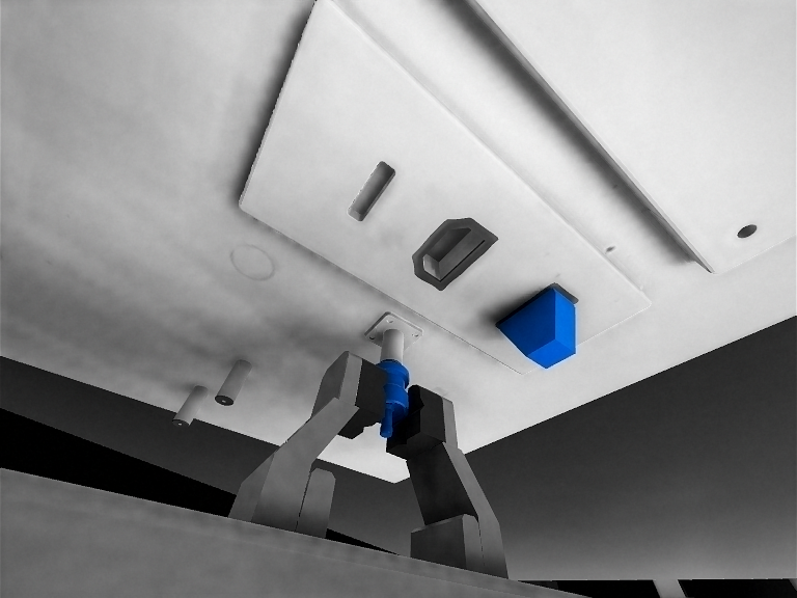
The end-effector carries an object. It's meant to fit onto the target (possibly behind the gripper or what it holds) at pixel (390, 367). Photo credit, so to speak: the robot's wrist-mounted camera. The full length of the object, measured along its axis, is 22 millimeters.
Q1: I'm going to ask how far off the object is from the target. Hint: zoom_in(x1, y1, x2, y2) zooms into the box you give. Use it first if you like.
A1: zoom_in(320, 320, 460, 460)
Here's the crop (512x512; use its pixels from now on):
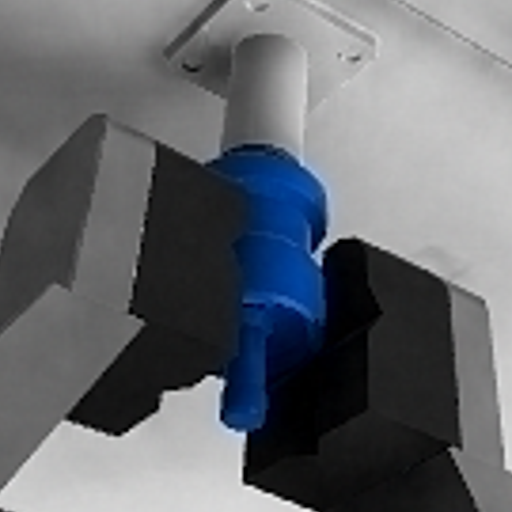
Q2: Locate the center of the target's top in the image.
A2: (258, 174)
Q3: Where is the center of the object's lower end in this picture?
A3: (251, 200)
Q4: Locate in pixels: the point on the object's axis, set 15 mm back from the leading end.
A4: (246, 341)
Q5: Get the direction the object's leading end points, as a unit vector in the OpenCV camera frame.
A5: [0.01, -0.60, 0.80]
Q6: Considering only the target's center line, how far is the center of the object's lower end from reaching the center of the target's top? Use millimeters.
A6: 3.1 mm
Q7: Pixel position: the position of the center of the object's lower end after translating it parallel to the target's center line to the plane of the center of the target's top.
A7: (254, 173)
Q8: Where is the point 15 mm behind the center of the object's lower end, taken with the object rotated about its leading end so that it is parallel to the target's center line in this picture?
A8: (236, 347)
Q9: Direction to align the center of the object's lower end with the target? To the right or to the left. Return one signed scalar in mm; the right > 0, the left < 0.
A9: 0.4
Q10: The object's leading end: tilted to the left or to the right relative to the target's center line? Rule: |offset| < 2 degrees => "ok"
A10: left
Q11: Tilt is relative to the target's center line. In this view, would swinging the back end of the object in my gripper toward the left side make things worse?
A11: No
